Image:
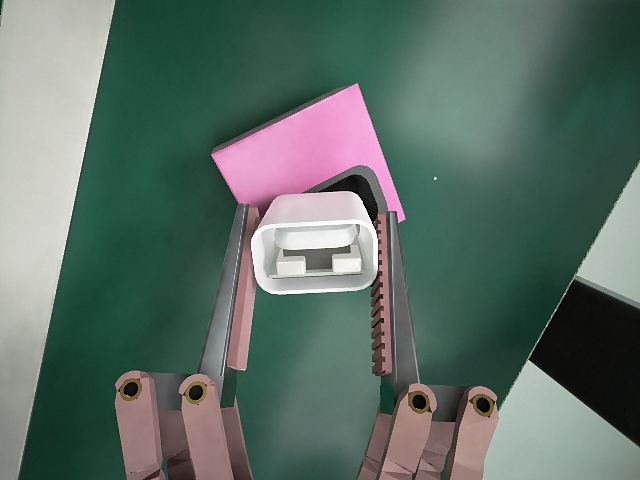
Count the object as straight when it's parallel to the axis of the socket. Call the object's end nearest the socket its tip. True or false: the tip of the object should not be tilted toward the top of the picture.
True
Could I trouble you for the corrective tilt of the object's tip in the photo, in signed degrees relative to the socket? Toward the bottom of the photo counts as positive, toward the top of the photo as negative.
+2.1°
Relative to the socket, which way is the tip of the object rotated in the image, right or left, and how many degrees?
Right, 15.1 degrees
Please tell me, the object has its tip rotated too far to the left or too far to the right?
Too far to the right.
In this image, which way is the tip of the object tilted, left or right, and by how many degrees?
Right, 15.1 degrees
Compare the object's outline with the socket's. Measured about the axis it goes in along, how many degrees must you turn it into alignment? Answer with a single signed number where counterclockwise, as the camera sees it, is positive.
+20.7 degrees
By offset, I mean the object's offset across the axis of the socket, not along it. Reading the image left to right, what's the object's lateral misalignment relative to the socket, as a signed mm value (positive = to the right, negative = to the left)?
-10.6 mm
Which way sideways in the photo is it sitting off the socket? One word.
left
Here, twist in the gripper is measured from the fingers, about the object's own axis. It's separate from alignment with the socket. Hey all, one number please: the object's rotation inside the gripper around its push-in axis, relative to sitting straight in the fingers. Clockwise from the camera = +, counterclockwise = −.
-6.4°
